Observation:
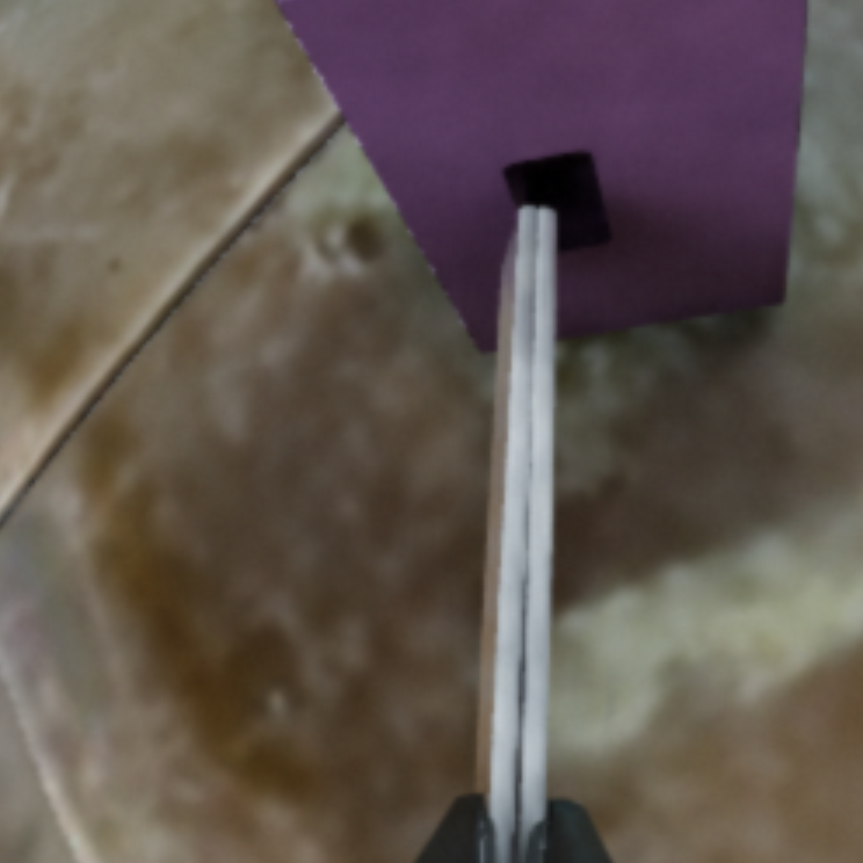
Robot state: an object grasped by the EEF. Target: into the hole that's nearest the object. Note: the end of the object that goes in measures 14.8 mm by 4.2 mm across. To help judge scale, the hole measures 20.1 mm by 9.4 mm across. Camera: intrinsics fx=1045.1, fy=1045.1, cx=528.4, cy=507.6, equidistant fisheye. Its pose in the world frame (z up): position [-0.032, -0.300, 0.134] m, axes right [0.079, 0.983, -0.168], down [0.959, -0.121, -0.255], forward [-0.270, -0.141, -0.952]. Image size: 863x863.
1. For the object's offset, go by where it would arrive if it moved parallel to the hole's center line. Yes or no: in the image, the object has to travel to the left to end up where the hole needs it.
No
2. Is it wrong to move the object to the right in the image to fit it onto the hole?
No
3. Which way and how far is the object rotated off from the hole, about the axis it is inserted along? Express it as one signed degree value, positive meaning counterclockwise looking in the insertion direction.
-19°
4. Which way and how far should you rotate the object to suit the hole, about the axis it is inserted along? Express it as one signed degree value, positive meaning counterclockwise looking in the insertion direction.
+19°
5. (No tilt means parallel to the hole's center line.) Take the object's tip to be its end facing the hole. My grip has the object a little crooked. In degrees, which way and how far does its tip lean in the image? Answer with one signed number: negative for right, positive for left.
-8°
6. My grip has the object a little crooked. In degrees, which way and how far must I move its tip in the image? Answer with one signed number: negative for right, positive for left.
8°
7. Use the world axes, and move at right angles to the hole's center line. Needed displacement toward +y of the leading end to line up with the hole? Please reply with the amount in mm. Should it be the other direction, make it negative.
+3.9
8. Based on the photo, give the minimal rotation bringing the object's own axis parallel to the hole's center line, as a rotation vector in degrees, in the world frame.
[0, 1, 8]
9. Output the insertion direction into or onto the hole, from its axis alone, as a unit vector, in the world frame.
[-1.00, -0.03, 0.00]
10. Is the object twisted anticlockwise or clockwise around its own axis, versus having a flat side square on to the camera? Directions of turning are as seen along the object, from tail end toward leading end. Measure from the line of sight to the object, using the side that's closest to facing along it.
Clockwise
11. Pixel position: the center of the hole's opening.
(560, 206)
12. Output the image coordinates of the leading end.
(528, 238)
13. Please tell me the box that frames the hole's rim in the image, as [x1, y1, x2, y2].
[500, 148, 612, 256]
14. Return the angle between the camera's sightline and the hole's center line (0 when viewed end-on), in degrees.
58°
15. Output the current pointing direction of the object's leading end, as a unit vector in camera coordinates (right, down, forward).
[0.03, -0.96, 0.26]
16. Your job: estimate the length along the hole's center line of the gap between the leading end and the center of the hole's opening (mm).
3.7 mm
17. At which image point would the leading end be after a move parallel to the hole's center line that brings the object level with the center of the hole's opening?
(524, 210)
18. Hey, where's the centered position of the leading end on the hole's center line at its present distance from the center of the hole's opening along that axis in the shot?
(564, 234)
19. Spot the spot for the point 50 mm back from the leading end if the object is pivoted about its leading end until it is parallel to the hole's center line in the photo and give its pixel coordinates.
(584, 705)
